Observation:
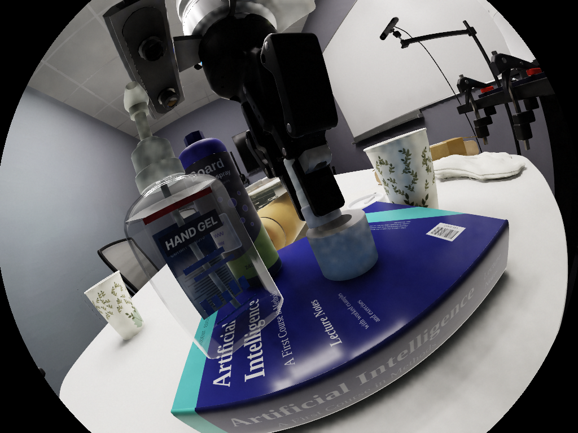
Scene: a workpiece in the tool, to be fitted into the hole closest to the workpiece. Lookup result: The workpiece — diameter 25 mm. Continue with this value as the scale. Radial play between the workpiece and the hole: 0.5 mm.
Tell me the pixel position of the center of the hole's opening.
(334, 222)
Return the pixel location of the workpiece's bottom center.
(325, 221)
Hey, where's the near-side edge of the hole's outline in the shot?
(337, 227)
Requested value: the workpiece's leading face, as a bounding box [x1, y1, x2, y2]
[309, 213, 342, 229]
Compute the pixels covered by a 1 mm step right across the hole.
1.4
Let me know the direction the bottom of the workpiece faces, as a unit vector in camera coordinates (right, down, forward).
[0.41, 0.91, 0.01]
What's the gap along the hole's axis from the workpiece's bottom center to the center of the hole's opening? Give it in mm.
4 mm
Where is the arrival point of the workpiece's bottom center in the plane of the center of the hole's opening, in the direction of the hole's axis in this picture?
(327, 226)
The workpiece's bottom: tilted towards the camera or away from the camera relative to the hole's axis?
towards
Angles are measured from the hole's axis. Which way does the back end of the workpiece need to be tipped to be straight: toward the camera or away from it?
The back end needs to be tipped toward the camera.
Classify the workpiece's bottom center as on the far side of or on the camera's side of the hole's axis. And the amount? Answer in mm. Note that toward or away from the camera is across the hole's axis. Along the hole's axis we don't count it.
Unclear from this view: probably between 13 mm to the camera's side and 3 mm to the camera's side. A closer look or another angle would help.
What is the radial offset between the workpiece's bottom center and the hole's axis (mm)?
7 mm
